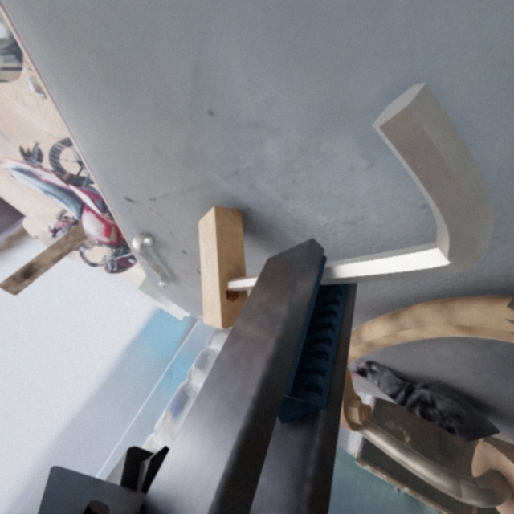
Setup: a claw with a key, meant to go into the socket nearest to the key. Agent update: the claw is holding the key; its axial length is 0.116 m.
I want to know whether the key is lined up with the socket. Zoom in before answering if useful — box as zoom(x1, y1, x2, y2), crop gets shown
zoom(180, 230, 280, 330)
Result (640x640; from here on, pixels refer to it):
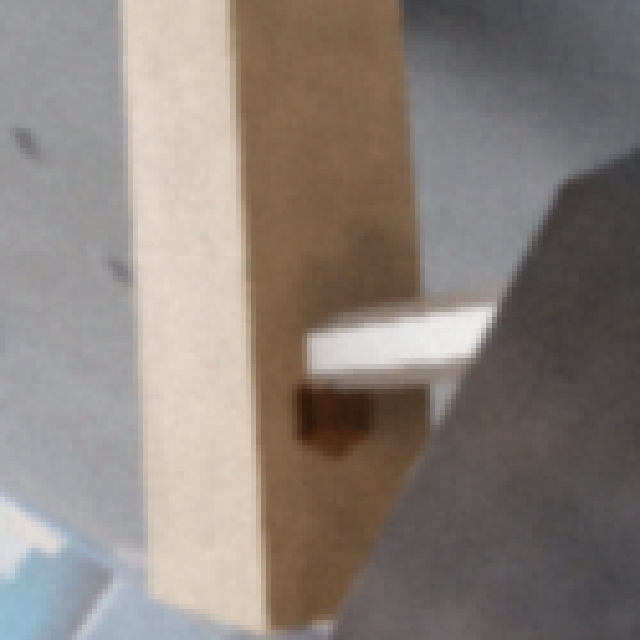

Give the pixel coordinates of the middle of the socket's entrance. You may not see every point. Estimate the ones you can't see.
(334, 411)

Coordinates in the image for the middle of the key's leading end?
(338, 352)

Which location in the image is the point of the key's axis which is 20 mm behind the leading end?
(437, 337)

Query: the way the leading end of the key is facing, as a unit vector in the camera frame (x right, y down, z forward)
[-0.50, 0.17, 0.85]

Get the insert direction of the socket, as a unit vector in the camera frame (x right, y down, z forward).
[-0.51, 0.15, 0.85]

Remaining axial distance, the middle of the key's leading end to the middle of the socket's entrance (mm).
3 mm

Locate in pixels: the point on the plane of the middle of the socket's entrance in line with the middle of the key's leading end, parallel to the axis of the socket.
(324, 354)

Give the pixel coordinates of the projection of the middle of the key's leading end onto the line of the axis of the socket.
(348, 410)

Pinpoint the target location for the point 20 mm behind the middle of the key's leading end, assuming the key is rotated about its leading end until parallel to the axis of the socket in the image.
(438, 341)

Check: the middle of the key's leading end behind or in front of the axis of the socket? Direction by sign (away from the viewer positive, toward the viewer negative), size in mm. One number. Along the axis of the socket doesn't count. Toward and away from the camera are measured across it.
-1

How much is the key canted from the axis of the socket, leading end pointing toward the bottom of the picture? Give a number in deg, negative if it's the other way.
1
